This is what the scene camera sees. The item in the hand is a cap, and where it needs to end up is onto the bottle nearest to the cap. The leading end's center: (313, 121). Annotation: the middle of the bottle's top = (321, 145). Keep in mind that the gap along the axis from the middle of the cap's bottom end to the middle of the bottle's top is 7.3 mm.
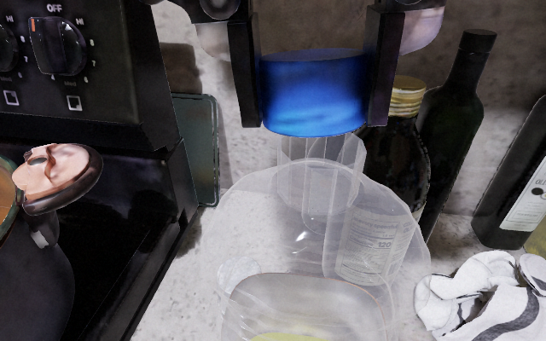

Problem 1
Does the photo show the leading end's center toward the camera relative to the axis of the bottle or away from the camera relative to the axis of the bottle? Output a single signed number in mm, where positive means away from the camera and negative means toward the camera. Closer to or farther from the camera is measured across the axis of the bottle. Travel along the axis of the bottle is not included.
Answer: 6.6
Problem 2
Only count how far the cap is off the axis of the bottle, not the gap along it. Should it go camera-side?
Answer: Yes.
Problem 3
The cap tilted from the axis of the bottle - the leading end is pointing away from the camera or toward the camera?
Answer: toward
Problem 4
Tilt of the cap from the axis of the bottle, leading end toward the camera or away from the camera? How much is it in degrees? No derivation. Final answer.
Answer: toward, 9.4°
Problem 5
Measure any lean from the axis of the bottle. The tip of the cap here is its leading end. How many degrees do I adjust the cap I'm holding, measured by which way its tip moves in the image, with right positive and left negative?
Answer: -5.3°
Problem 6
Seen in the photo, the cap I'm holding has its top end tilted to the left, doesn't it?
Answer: Yes
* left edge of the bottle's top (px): (277, 141)
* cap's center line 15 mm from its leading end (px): (312, 84)
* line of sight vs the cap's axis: 72.4°
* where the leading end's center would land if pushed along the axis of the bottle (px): (311, 136)
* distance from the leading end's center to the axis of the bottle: 7.8 mm
